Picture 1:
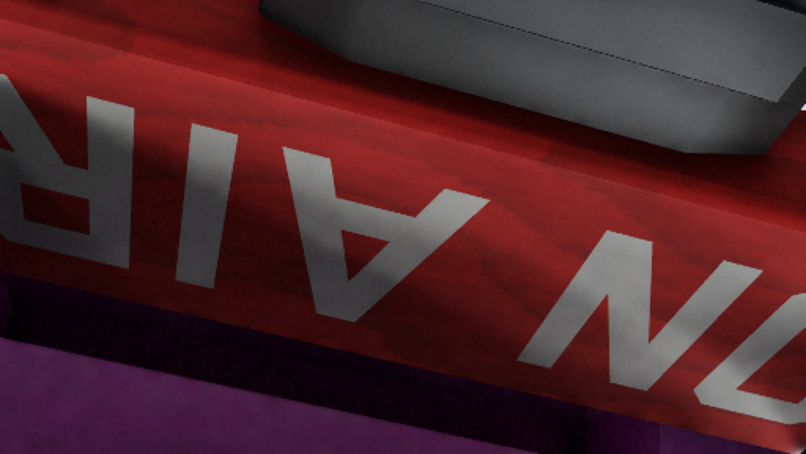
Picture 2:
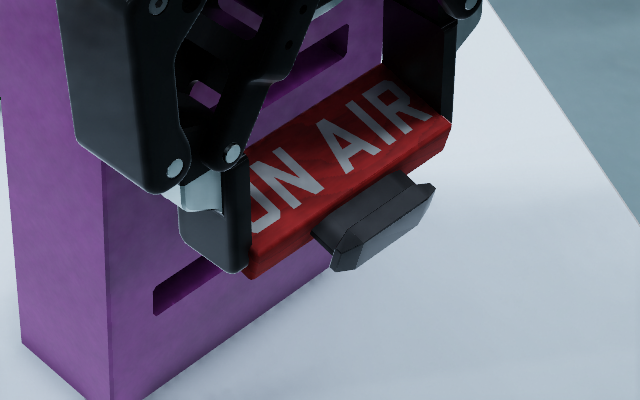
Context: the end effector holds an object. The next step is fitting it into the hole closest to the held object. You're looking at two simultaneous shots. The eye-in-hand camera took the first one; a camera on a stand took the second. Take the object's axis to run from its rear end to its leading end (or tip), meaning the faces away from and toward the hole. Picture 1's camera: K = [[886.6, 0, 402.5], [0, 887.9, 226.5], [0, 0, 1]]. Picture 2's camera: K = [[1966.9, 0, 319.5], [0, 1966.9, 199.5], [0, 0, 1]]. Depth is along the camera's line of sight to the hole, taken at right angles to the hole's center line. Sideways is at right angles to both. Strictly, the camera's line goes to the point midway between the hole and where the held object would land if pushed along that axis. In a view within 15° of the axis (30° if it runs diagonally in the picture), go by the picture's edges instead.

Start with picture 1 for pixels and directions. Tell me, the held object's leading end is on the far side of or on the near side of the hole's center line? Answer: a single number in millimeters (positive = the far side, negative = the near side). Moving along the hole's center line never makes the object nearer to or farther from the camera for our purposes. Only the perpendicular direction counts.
-0.4
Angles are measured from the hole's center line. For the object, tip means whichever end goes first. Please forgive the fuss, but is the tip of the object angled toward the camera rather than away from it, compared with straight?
Yes
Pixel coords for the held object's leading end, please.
(409, 312)
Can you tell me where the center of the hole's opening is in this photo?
(327, 346)
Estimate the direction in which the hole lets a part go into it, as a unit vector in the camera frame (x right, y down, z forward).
[-0.22, 0.46, 0.86]
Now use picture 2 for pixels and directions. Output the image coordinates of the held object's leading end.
(283, 133)
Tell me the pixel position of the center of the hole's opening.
(253, 98)
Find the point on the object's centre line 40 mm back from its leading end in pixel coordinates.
(387, 231)
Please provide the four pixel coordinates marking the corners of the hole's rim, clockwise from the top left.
(150, 145), (349, 21), (346, 56), (151, 179)
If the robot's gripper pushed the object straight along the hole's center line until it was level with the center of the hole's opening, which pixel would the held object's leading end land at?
(239, 101)
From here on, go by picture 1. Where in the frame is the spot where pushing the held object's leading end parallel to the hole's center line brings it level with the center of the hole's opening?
(371, 374)
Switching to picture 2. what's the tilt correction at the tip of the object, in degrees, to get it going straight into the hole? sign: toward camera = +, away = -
-8°
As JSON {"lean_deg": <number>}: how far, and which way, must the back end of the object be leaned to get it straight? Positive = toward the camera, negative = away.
{"lean_deg": 8}
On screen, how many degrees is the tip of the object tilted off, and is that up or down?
7°, up
